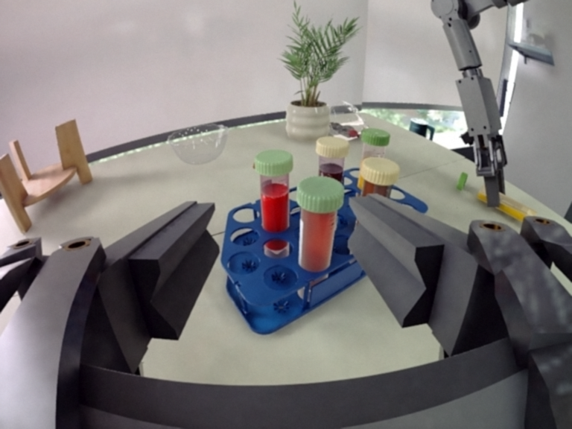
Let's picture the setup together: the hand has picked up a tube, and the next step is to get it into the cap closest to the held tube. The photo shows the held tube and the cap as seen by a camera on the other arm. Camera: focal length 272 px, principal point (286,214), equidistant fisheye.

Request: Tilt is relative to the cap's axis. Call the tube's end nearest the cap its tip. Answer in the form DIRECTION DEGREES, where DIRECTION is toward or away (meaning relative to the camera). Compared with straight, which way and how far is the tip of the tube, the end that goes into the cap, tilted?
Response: away 11.9
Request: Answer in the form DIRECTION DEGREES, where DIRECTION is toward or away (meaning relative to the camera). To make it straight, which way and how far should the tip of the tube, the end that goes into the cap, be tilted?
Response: toward 11.9
